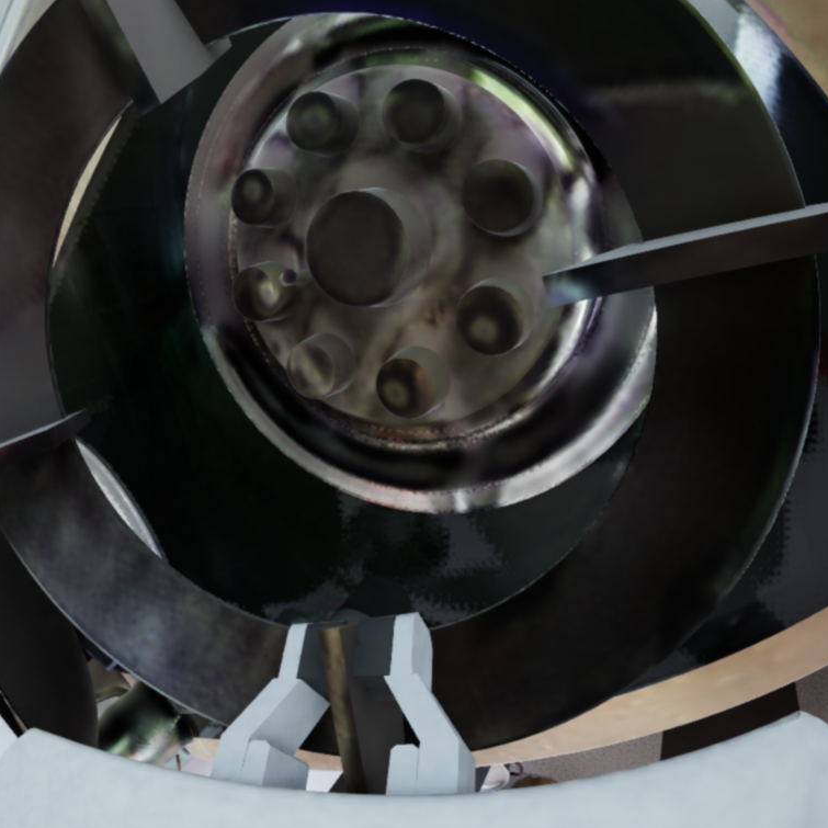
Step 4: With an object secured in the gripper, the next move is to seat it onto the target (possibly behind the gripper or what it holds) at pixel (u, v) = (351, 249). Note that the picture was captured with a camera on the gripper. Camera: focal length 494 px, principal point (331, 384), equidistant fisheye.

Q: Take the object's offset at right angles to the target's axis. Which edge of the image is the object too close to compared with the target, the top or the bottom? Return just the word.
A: bottom
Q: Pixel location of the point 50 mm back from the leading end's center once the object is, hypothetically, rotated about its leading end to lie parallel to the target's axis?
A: (193, 387)
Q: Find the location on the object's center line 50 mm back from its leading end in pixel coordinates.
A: (244, 376)
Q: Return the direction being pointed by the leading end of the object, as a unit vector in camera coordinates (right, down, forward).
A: [0.28, -0.23, 0.93]
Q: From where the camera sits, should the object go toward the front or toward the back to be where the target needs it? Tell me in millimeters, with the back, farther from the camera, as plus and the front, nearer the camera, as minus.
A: +2.3 mm
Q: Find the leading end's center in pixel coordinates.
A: (319, 340)
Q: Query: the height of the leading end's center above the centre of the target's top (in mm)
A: 34.1 mm
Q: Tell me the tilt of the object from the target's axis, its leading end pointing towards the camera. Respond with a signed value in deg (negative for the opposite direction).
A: -16
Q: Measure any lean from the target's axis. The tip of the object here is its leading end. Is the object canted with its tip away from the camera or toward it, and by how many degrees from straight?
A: Tip away from the camera, 16°
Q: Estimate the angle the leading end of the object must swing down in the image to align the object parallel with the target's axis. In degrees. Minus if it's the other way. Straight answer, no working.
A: -1
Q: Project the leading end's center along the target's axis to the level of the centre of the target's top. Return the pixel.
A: (372, 321)
